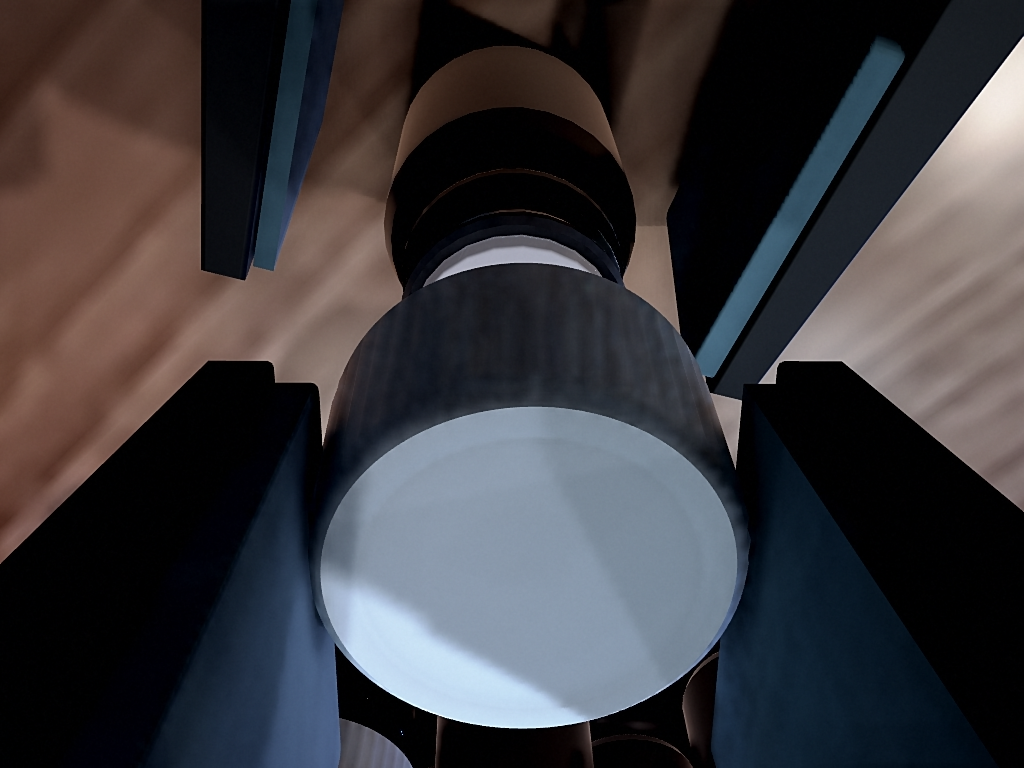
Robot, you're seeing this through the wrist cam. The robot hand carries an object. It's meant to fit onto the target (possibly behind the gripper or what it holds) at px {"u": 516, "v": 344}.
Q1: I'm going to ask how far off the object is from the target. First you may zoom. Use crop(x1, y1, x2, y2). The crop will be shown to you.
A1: crop(300, 70, 870, 640)
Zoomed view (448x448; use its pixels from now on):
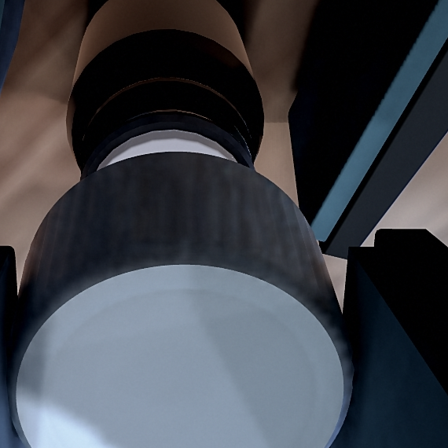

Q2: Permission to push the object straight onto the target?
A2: Yes. It's lined up and straight, so guide it straight on.
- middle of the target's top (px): (169, 215)
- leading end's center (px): (173, 287)
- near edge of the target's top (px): (165, 138)
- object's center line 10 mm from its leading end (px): (177, 354)
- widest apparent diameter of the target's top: 167 px
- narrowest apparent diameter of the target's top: 145 px
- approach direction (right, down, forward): [-0.02, -0.52, 0.85]
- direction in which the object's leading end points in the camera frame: [-0.02, -0.50, 0.86]
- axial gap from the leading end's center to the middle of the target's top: 10.6 mm
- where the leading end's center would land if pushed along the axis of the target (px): (170, 229)
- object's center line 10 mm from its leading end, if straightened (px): (177, 356)
